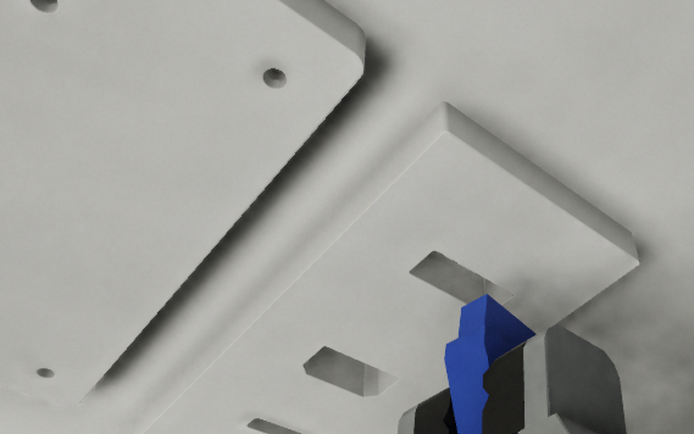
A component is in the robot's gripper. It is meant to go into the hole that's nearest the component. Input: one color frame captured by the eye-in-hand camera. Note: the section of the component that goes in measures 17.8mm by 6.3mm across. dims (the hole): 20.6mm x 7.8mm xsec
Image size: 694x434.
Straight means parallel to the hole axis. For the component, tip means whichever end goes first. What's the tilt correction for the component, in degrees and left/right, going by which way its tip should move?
8.2° left

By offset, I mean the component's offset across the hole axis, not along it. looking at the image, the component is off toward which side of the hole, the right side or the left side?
the right side

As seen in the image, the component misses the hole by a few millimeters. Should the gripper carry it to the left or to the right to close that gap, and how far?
To the left, 7 mm

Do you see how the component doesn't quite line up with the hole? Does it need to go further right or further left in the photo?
It needs to go further left.

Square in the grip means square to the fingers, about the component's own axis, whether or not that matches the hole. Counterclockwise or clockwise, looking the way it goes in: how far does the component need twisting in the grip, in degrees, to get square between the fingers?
counterclockwise, 6.4 degrees

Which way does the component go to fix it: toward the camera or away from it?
Toward the camera, 1 mm.

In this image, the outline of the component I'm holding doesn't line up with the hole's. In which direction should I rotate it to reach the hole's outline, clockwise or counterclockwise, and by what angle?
Counterclockwise, 7.0°.

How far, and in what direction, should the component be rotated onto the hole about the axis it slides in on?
7.0 degrees counterclockwise

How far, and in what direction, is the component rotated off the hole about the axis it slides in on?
7.0 degrees clockwise
